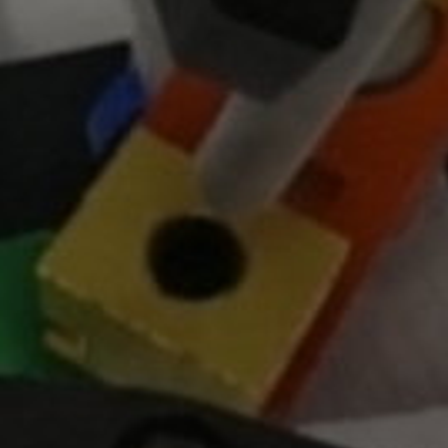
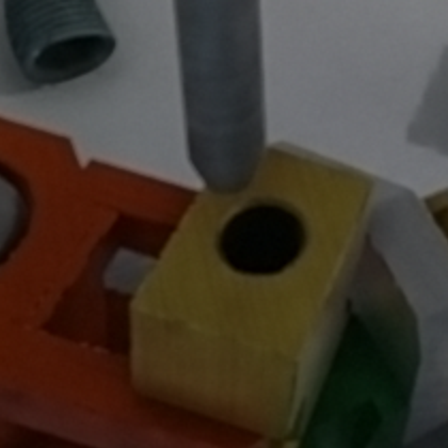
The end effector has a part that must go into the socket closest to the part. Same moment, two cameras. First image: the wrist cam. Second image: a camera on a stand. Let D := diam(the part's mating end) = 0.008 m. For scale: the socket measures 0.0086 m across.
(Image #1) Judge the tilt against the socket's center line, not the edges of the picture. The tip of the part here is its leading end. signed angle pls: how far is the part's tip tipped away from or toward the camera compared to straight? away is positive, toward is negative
-6°

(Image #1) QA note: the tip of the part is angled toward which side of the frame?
Left

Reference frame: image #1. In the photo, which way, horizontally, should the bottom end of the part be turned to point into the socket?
Right

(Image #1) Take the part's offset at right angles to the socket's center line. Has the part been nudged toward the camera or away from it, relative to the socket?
Away from it

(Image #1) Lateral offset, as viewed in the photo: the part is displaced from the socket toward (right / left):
Right

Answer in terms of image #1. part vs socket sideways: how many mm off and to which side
1 mm, right
